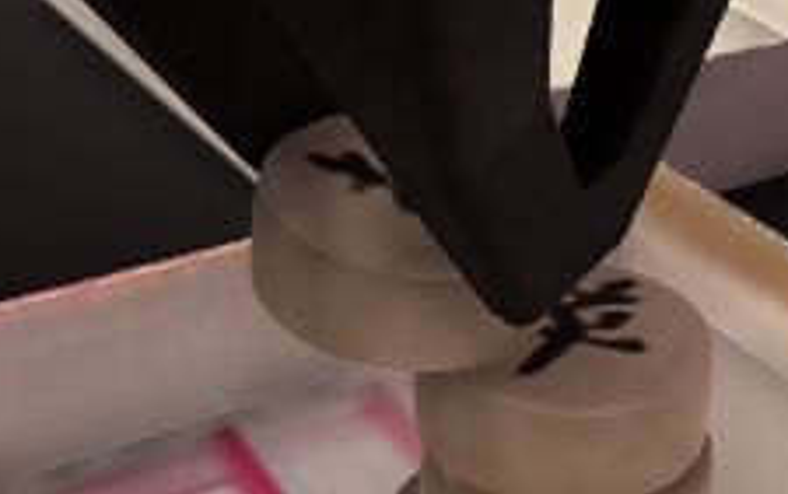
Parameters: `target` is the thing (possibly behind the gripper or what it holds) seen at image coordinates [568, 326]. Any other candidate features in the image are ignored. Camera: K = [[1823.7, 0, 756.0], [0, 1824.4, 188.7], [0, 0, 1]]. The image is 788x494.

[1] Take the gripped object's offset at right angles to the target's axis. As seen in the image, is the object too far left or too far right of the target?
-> Too far left
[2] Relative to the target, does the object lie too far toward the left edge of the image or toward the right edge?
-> It lies too far toward the left edge.
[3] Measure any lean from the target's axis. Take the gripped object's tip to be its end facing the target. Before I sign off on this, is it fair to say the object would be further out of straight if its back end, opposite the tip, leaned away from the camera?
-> No
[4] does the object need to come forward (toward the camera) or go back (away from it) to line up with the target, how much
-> forward, 2.2 mm
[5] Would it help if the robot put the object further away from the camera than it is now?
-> No
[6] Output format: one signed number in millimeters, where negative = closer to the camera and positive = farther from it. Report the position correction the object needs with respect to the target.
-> -2.2
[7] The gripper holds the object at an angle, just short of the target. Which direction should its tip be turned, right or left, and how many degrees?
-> Right, 5 degrees
